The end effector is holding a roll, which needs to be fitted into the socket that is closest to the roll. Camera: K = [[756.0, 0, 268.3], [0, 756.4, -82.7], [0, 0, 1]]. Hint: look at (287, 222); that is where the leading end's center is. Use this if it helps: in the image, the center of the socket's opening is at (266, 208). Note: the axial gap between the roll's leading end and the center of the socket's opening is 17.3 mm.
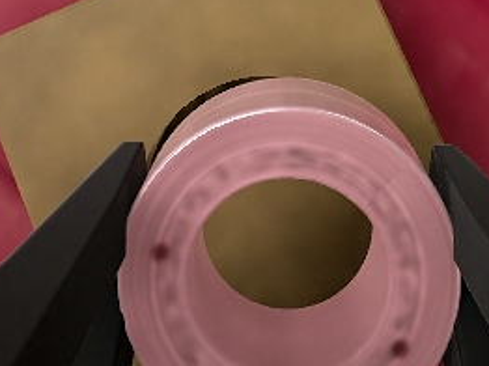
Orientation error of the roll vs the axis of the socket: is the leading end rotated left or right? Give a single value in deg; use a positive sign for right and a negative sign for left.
1
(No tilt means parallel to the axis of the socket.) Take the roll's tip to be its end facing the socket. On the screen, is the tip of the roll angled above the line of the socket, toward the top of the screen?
Yes
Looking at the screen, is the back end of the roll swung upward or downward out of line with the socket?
downward
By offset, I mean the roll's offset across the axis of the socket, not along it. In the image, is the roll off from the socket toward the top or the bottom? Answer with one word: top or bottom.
top
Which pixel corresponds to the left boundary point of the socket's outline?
(136, 208)
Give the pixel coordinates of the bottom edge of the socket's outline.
(266, 345)
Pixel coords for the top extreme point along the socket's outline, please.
(266, 76)
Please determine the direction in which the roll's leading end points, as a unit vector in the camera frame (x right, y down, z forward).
[0.02, -0.01, 1.00]
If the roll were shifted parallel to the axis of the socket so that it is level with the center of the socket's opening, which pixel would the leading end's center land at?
(284, 194)
